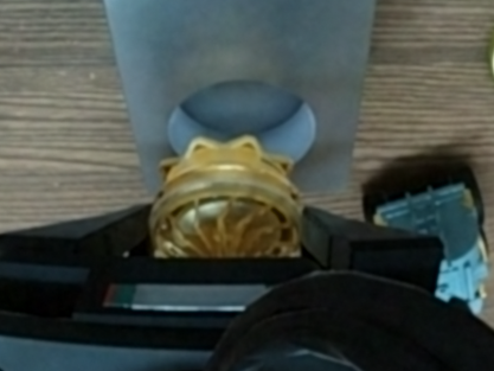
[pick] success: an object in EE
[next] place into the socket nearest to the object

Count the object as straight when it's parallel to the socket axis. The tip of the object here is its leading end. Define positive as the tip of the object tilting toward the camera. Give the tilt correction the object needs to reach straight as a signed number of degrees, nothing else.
5.2

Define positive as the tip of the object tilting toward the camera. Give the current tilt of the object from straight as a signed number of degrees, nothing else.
-5.2

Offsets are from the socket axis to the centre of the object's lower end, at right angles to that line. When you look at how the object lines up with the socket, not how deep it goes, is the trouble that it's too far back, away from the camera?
Yes

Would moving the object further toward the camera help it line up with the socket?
Yes

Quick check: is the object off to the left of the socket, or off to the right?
It's off to the left.
